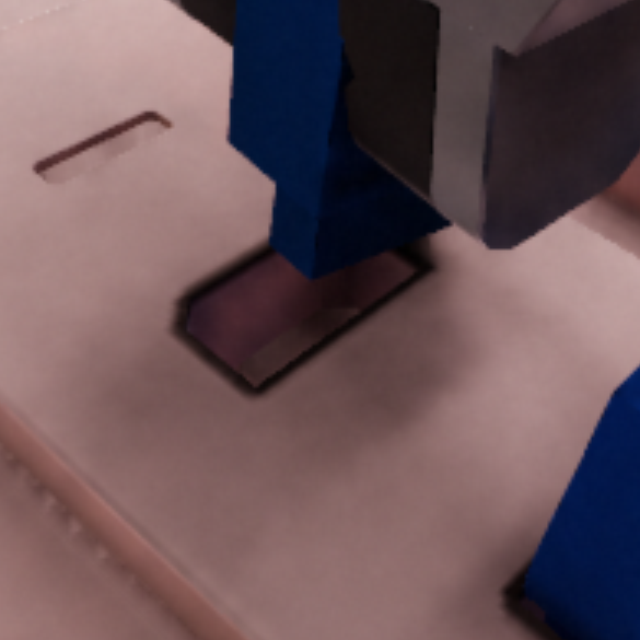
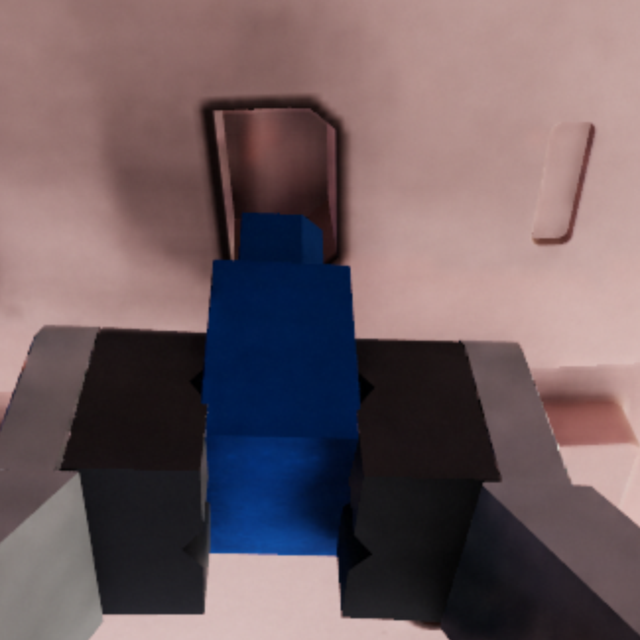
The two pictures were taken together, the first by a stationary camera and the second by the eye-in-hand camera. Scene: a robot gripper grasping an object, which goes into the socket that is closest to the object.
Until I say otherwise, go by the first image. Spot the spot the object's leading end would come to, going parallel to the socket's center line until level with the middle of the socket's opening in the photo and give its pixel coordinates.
(356, 254)

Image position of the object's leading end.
(356, 228)

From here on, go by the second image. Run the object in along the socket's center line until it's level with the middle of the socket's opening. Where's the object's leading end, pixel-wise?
(279, 253)

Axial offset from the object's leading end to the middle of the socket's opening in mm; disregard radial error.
3 mm

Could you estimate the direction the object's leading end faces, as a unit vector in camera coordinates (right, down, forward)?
[0.01, -0.77, 0.64]

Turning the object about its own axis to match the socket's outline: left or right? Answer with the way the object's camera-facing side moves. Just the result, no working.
left

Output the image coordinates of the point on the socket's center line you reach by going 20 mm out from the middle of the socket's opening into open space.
(284, 333)

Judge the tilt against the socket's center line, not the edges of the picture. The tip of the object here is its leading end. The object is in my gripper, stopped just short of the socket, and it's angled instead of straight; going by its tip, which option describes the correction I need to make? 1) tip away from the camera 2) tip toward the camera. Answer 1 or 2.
1

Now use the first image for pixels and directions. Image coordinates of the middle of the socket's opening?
(299, 288)

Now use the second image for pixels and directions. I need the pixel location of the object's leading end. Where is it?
(280, 272)

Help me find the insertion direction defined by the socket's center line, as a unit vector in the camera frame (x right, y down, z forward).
[-0.03, -0.64, 0.77]

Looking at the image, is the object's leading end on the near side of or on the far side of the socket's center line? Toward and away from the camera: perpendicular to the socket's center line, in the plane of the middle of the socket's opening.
far side

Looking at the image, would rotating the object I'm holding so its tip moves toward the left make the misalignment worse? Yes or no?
No

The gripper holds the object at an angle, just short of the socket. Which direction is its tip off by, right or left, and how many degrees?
Right, 2 degrees

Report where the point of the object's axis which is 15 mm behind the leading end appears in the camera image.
(277, 395)

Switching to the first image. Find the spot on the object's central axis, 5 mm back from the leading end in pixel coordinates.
(365, 181)

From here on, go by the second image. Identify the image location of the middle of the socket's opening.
(280, 200)

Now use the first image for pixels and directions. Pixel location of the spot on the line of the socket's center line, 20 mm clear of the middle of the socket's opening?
(288, 95)

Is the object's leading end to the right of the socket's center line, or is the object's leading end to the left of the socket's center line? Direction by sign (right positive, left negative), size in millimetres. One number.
5
